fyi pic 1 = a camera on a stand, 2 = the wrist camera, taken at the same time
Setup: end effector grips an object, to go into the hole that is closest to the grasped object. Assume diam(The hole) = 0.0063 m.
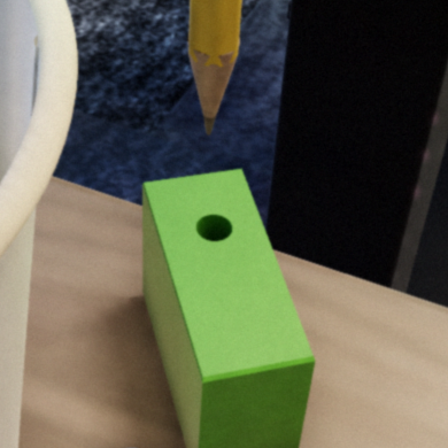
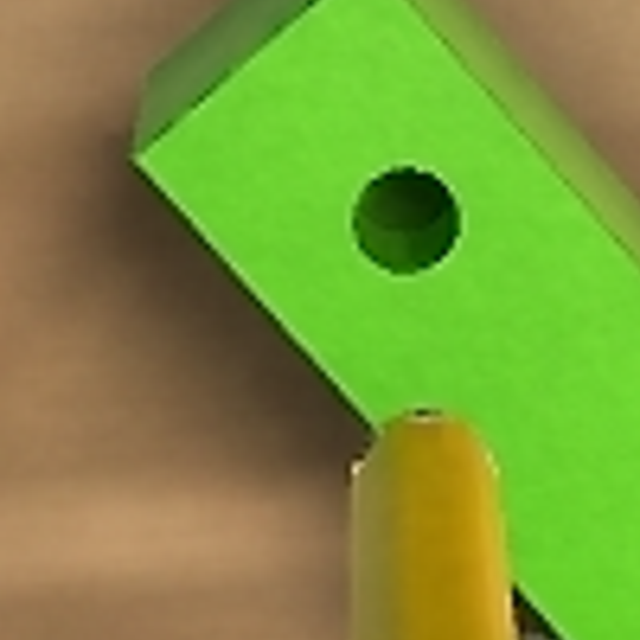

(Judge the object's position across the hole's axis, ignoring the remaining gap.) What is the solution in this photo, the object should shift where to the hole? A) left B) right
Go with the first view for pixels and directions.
B

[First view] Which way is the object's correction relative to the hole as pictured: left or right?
Right

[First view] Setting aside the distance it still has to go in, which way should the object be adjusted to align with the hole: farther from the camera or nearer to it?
Farther
